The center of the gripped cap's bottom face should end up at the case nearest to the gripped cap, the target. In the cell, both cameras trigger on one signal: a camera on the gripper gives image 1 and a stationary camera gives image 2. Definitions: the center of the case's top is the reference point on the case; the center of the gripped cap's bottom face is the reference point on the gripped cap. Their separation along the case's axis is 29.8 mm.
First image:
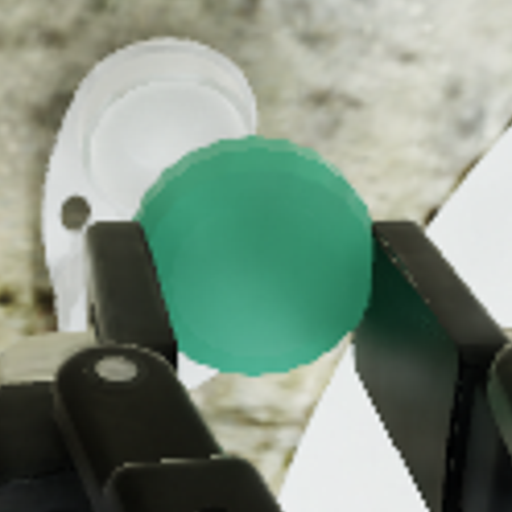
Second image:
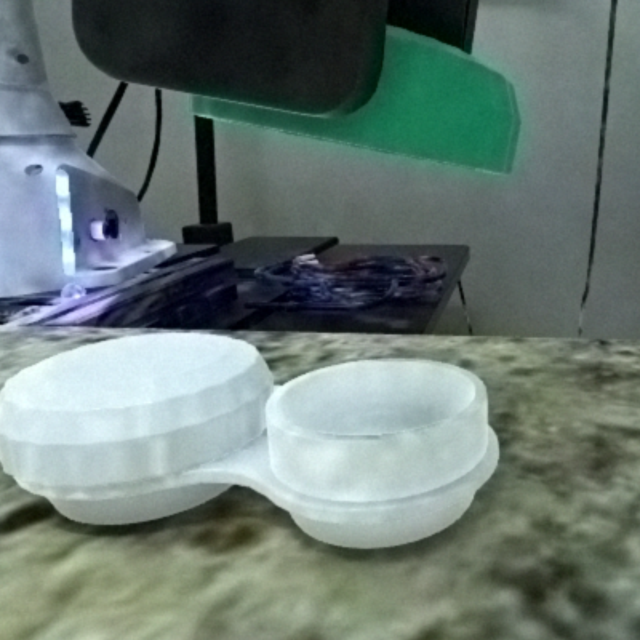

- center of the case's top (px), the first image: (168, 150)
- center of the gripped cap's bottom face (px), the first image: (248, 247)
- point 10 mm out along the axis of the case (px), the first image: (178, 183)
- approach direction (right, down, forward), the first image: [-0.01, -0.47, 0.88]
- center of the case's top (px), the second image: (379, 392)
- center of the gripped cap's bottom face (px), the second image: (360, 147)
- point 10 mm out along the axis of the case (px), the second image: (375, 315)
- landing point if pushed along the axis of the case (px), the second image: (375, 413)
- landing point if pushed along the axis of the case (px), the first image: (211, 140)

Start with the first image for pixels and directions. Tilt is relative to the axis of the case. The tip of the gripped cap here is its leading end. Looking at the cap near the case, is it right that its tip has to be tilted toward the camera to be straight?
Yes

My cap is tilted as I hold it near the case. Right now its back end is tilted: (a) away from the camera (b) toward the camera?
b

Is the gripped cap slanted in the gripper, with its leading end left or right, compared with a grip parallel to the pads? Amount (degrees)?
right, 3.5 degrees

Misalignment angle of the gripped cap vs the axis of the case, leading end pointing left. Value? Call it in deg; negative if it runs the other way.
-1.0

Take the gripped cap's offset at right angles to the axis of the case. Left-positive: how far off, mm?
-6.5 mm

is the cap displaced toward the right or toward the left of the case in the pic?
toward the right

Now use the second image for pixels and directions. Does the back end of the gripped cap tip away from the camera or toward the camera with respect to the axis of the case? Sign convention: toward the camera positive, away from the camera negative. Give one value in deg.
-0.7
